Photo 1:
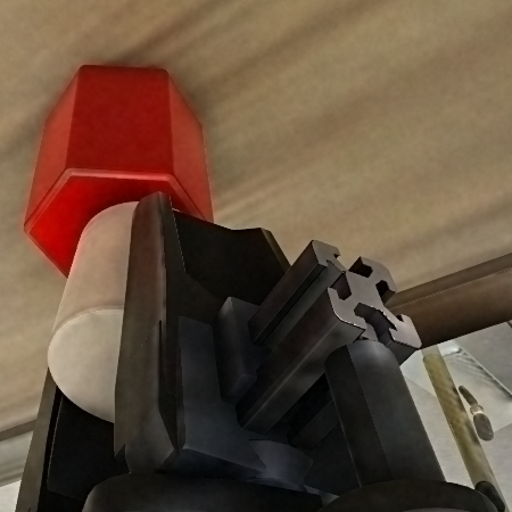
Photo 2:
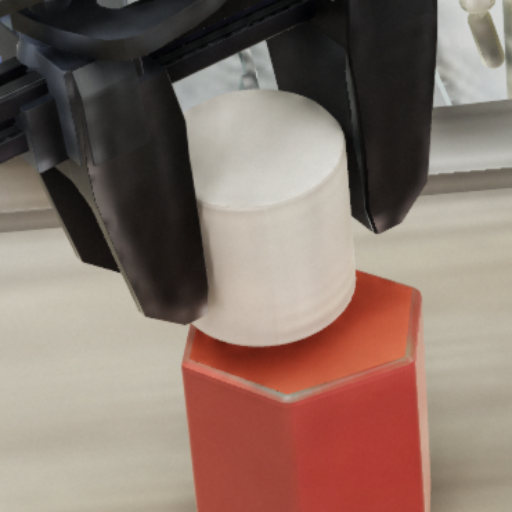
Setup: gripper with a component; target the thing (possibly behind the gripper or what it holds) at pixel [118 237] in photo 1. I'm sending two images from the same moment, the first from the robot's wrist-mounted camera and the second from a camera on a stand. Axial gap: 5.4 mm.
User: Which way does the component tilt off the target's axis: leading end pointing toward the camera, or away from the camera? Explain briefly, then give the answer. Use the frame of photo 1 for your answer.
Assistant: Leading end at [146, 255]
10 mm back along its center line: [141, 290]
If it were straight, that would be at [146, 295]
The difference has a component of 4.8 px toward the camera
At about 3.19 px/mm, that's 4.8 / 3.19 = 1.5 mm
Its rear end leans asin(1.5 / 10) = 9° that way, so its leading end points away from the camera
=> Away
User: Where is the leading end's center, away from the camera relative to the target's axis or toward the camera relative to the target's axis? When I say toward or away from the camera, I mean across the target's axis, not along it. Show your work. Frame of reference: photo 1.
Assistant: Photo 1: leading end at [146, 255], target at [118, 237]
Photo 2: leading end at [266, 286], target at [302, 323]
Let g be the gap along the axis, d the offset away from photo 1's camera, and s the offset to the right in photo 1
s ≈ 6.1 mm
In photo 1 it looks 3.4 mm out along the axis: 0.75 g + 0.66 d - 0.02 s = 3.4
In photo 2 it looks -5.3 mm across the axis (right is positive): 0.61 d - 0.79 s = -5.3
Solving: g = 5.4 mm, d = -0.8 mm
=> Toward
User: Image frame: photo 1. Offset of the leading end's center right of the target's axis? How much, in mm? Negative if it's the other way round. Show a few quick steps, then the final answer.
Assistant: Leading end at [146, 255], target at [118, 237]
Gap along the axis ≈ 5.4 mm
Pushed straight on, it lands at [146, 235]
Its miss has a component of 28.0 px right
Scale that way ≈ 4.6 px/mm
Offset = 28.0 / 4.6 = 6.1 mm
=> 6.1
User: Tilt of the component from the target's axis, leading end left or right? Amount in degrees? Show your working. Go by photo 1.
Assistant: Leading end at [146, 255]
10 mm back along its center line: [141, 290]
If it were straight, that would be at [146, 295]
The difference has a component of 5.4 px left
At about 5.12 px/mm, that's 5.4 / 5.12 = 1.1 mm
Its rear end leans asin(1.1 / 10) = 6° that way, so its leading end points right
=> Right, 6°
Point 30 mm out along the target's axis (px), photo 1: [112, 365]
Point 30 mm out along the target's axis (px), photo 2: [288, 159]
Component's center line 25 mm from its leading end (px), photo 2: [253, 167]
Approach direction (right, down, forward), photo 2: [0.11, 0.84, 0.53]
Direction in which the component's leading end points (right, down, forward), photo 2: [0.12, 0.73, 0.67]
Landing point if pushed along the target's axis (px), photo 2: [268, 315]
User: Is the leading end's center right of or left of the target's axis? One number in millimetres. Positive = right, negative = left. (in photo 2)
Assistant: -5.3
